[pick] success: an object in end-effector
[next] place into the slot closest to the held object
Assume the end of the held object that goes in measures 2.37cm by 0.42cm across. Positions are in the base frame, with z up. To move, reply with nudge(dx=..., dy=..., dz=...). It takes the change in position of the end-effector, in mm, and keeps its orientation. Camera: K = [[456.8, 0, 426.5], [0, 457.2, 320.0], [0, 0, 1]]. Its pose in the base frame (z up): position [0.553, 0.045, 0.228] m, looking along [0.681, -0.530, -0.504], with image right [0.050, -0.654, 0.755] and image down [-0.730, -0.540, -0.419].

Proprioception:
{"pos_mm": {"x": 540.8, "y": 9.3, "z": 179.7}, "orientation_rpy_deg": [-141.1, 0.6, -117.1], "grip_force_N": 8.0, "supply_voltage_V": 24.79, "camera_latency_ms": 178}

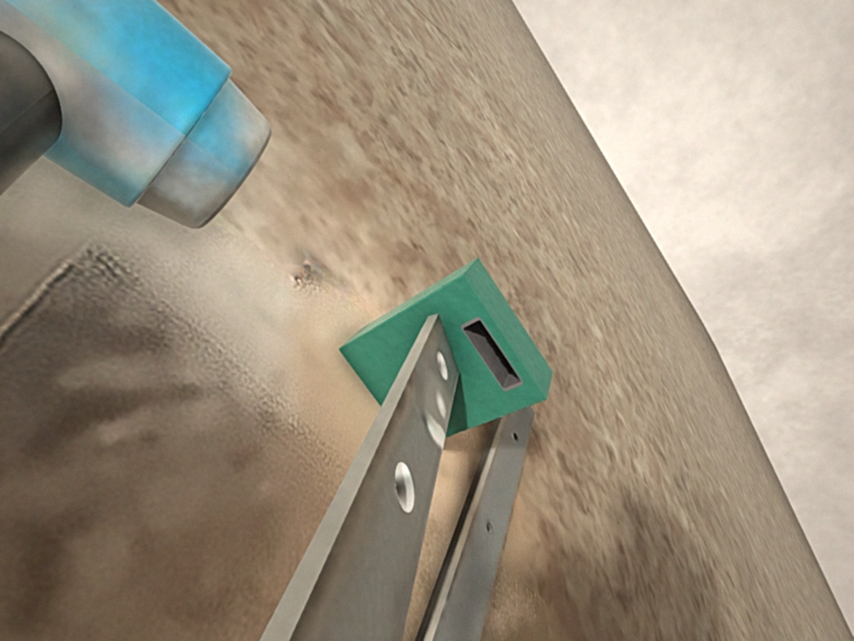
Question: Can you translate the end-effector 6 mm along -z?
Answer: nudge(dx=0.0, dy=0.0, dz=-6.0)
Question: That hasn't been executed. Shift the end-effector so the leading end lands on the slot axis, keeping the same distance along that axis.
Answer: nudge(dx=-5.5, dy=-10.8, dz=12.4)
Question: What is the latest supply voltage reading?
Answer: 24.79 V
